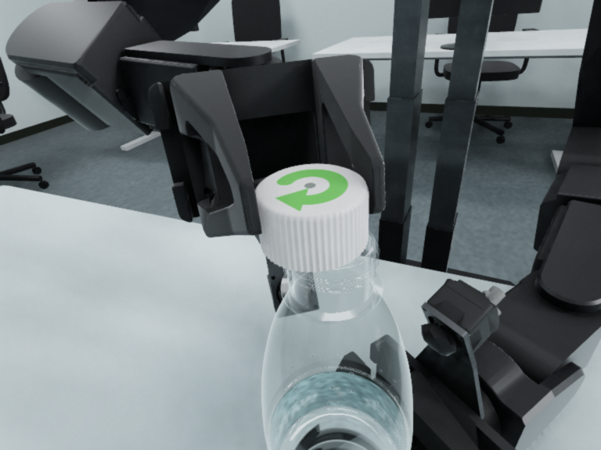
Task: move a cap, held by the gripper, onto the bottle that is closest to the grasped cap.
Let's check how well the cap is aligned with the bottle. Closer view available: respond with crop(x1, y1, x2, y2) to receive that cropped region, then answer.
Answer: crop(170, 120, 410, 360)
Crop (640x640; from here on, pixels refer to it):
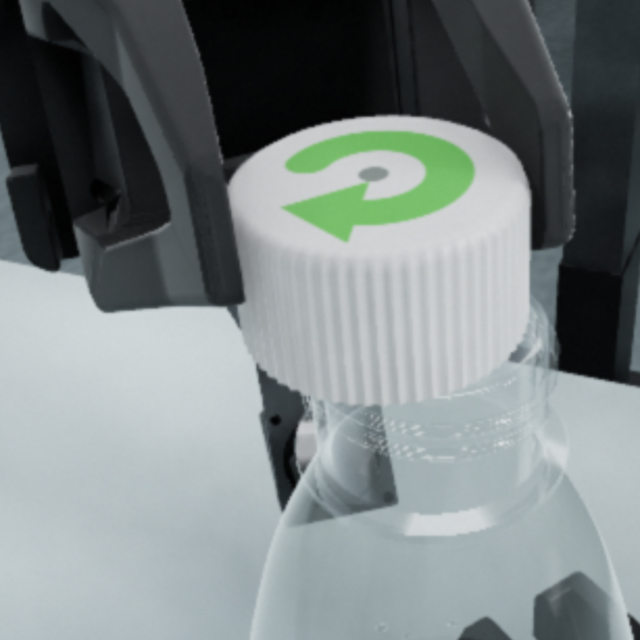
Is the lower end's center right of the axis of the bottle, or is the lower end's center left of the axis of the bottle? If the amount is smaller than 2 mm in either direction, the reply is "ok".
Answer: Left
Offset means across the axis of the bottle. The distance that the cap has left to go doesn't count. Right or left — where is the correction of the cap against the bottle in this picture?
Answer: Right
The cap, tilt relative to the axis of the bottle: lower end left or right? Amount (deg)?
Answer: Right, 1°
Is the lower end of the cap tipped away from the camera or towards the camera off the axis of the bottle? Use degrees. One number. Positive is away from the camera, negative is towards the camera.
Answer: 1
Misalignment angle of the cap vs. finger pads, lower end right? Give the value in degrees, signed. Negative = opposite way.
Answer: 1
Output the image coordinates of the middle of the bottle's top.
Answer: [425, 322]
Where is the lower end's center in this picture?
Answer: [383, 311]
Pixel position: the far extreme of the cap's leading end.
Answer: [382, 236]
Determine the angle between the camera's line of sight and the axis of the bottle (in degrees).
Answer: 55°
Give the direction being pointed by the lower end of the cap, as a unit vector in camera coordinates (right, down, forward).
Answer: [0.08, 0.83, 0.55]
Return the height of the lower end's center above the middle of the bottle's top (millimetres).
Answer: 2.0 mm
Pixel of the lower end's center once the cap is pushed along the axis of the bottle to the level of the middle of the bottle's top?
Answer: [384, 326]
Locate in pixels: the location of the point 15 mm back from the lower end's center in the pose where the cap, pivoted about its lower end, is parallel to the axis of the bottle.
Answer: [376, 190]
